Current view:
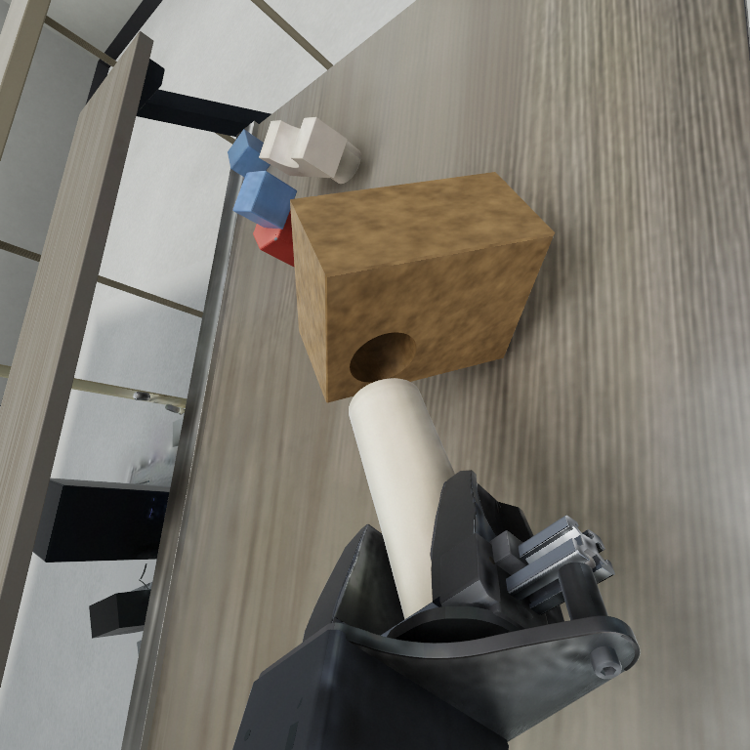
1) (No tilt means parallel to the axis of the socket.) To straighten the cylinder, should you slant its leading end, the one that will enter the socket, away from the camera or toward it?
toward
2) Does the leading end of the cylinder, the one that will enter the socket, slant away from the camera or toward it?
away
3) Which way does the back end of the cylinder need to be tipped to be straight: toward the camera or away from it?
The back end needs to be tipped away from the camera.
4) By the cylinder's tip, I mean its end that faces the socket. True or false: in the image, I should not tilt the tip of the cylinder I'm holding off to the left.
False
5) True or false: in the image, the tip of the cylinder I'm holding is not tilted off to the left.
True
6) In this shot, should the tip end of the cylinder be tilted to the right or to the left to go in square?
It should be tilted to the left.
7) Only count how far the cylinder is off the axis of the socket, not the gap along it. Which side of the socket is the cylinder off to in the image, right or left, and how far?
Left, 8.0 mm
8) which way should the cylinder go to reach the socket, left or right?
right
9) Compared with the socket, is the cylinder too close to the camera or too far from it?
Too close
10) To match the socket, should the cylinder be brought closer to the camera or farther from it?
Farther
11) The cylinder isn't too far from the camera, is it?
No, it isn't.
